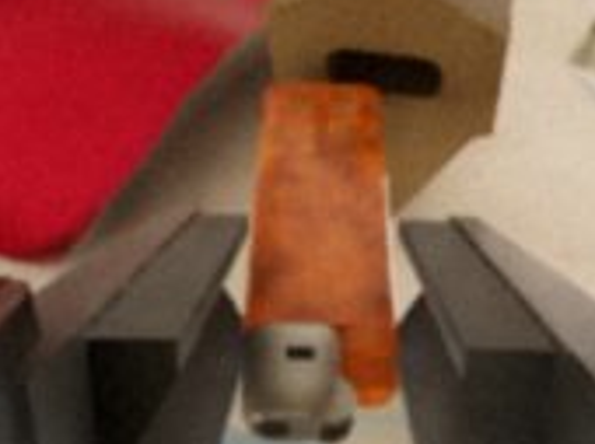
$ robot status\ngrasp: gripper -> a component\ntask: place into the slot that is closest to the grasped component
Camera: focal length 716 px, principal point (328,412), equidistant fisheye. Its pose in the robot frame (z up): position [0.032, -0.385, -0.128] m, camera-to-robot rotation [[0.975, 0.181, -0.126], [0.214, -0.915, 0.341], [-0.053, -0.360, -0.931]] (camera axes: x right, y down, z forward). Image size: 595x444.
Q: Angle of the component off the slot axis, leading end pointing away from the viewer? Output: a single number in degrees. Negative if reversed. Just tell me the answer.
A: 11
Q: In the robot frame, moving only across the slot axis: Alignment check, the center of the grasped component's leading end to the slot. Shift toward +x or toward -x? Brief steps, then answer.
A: Move to the right ≈ 10.7 mm, along [0.97, 0.00, -0.23]
Move away from the viewer ≈ -5.4 mm, along [-0.23, 0.00, -0.97]
x: 10.7 × 0.97 + -5.4 × -0.23 = 11.6 mm
Final answer: +x
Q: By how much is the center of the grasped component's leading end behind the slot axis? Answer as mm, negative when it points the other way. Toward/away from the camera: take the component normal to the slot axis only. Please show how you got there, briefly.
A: Leading end at (322,101), slot at (383,73)
Gap along the axis ≈ 7.8 mm
Pushed straight in, it lands at (330,77)
Its miss has a component of 17.9 px away from the viewer
Scale that way ≈ 3.31 px/mm
Offset = 17.9 / 3.31 = 5.4 mm
Final answer: 5.4
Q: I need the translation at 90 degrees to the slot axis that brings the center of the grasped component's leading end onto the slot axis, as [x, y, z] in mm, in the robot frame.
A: [11.6, 0.0, 2.8]
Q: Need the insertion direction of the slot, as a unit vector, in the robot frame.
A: [0.00, 1.00, 0.00]
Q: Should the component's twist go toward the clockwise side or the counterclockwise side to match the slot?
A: counterclockwise
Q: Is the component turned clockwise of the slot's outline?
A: Yes.
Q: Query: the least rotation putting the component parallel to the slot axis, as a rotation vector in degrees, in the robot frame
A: [8, 0, -13]
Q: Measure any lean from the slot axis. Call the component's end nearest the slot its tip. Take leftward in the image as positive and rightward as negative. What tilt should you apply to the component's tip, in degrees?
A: -11°
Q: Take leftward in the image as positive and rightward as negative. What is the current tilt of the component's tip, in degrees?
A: 11°
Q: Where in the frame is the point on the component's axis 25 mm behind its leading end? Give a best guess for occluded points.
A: (321,179)
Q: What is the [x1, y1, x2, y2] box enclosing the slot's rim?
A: [326, 49, 442, 97]
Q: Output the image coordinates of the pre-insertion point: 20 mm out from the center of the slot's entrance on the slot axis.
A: (366,139)
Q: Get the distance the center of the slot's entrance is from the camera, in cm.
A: 15.6 cm
